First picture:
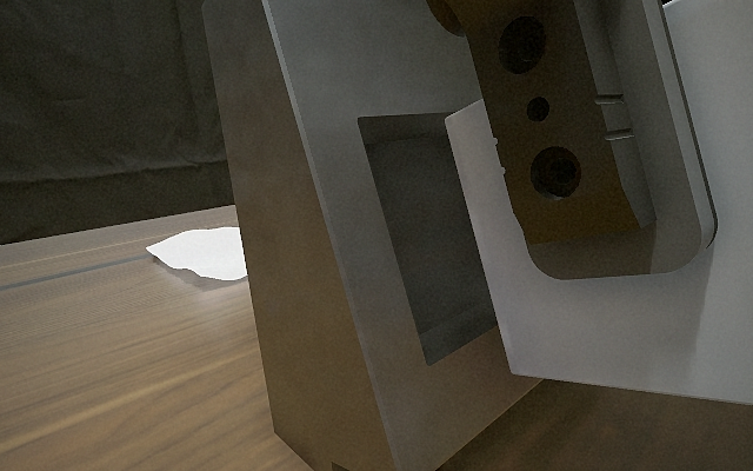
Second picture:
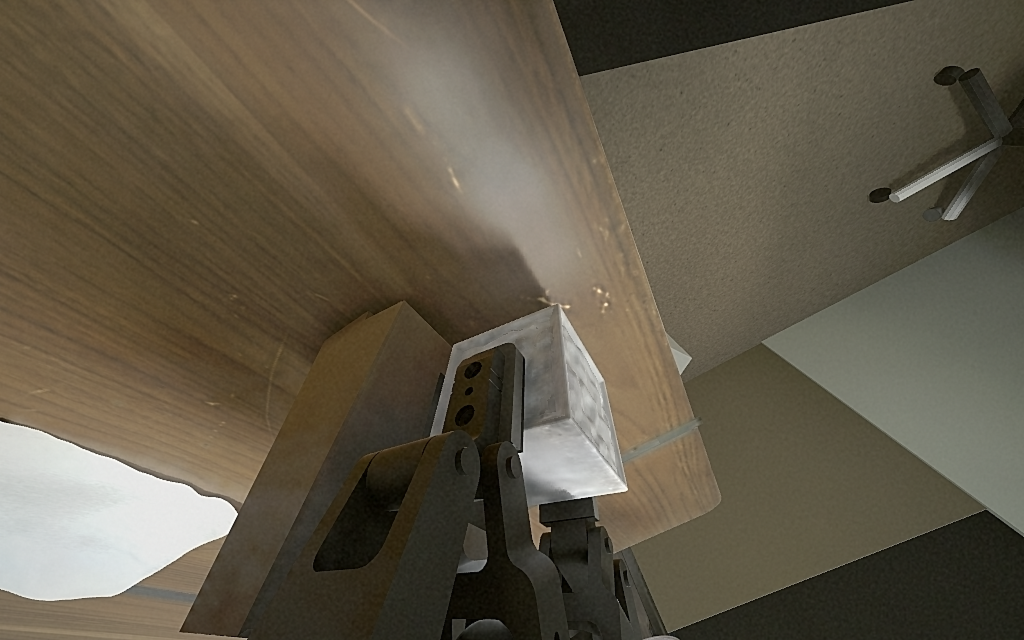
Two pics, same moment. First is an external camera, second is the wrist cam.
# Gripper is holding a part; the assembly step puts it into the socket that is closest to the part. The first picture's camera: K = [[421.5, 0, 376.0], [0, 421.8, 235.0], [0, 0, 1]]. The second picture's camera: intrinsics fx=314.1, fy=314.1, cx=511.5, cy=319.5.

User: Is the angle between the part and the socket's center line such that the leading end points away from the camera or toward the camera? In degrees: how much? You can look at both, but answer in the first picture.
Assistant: Away, 1°
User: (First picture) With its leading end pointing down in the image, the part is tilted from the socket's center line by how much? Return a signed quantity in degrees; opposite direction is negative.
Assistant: -1
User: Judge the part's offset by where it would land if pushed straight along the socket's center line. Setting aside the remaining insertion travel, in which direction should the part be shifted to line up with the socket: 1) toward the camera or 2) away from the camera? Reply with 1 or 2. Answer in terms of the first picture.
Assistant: 1
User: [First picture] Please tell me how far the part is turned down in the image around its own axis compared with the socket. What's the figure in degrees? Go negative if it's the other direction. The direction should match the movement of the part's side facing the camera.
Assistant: -1
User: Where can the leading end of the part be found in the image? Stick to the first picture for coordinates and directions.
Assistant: [547, 221]
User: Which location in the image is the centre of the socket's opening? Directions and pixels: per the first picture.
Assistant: [475, 216]
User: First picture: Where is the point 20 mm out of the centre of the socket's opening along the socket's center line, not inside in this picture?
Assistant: [552, 195]
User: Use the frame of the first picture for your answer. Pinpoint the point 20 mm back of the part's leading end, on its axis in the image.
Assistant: [642, 201]
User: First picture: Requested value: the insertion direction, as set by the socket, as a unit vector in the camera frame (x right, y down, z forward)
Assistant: [-0.60, 0.17, 0.78]
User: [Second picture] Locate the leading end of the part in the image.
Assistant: [478, 424]
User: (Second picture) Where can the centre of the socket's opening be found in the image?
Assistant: [466, 451]
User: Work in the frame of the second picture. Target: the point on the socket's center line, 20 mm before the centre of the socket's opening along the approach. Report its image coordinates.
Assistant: [503, 442]
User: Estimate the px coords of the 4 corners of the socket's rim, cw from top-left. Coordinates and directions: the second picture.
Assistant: [440, 371], [502, 426], [493, 535], [406, 491]
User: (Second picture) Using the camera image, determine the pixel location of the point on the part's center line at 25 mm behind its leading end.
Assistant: [529, 411]
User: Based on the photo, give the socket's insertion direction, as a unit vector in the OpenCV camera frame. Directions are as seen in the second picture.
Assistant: [-0.86, 0.34, 0.38]
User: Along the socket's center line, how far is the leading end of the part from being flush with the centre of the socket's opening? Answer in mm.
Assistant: 12.3 mm
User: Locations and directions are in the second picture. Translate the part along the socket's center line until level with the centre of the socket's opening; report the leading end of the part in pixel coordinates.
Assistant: [456, 430]
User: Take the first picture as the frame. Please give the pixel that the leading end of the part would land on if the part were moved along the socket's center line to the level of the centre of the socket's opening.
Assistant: [503, 230]
